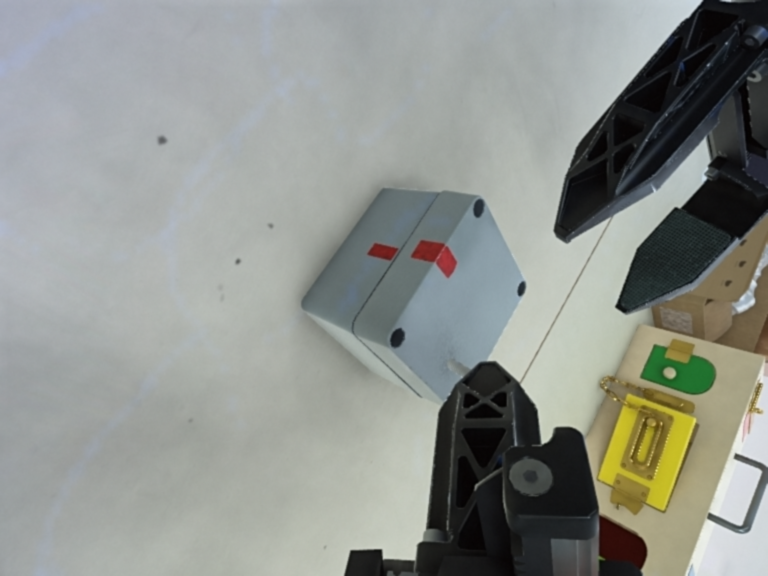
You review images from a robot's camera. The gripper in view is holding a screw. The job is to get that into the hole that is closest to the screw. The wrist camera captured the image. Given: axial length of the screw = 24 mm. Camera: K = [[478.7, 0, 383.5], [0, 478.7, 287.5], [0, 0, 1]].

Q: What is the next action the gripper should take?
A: Swing the screw's tail end 8 degrees toward the top of the picture and 8 degrees to the far side, pivoting on its leading end. Shift the screw 9.6 mm to the near side. Then slide it straight in.
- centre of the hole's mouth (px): [397, 338]
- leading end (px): [450, 362]
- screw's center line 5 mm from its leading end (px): [459, 368]
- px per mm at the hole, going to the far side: 1.6
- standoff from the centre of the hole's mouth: 20.5 mm
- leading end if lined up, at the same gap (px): [438, 354]
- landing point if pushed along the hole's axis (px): [410, 346]
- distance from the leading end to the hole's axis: 9.7 mm
